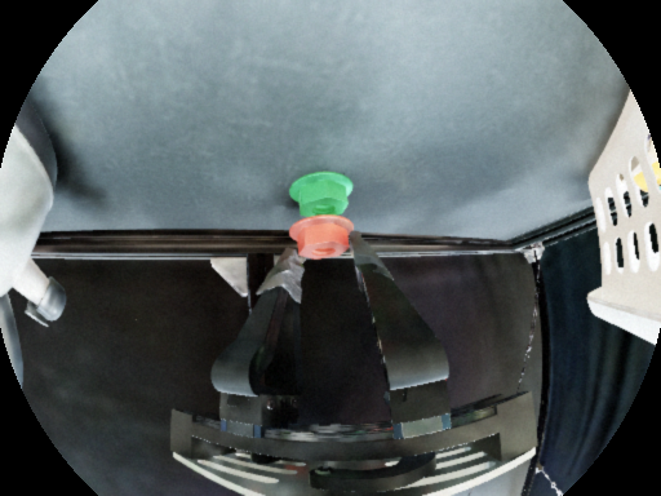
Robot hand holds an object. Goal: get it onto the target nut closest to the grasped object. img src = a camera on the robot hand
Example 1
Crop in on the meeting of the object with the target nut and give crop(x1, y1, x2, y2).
crop(250, 150, 380, 280)
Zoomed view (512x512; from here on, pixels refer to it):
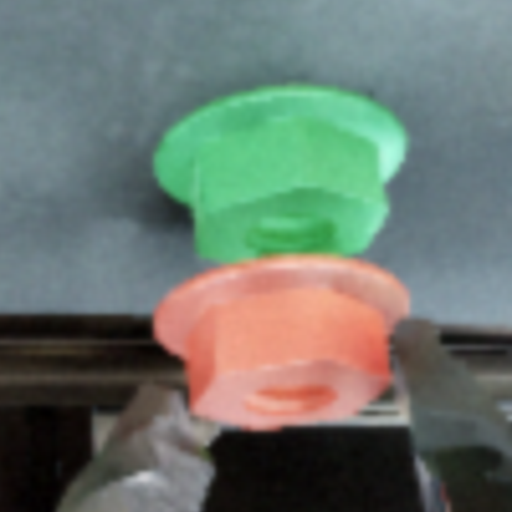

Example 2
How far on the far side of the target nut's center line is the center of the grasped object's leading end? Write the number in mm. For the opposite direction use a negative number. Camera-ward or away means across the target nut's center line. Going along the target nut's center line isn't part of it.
+6.4

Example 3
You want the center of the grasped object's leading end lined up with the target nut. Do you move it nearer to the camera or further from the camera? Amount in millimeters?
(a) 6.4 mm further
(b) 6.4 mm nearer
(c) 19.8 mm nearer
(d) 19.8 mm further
b

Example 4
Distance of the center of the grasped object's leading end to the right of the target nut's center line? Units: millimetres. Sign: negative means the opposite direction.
-2.2

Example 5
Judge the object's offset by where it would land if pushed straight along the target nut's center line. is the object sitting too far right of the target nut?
no

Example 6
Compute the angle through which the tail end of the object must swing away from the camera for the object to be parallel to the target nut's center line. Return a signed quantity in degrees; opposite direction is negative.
+5

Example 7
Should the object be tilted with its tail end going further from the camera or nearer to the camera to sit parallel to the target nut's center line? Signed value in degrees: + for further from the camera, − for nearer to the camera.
+5

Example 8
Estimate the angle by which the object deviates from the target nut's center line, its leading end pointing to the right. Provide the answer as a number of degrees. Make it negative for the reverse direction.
0

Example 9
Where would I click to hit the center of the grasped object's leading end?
[281, 311]

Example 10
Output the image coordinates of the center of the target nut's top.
[289, 235]

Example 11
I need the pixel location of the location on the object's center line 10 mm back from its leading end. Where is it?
[288, 380]

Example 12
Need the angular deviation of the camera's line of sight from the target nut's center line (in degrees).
66

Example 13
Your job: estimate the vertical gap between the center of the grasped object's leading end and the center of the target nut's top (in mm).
8.3

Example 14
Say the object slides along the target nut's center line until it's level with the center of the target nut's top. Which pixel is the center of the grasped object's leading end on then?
[275, 255]

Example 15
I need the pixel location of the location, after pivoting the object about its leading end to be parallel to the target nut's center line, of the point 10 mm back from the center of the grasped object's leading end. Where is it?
[288, 381]
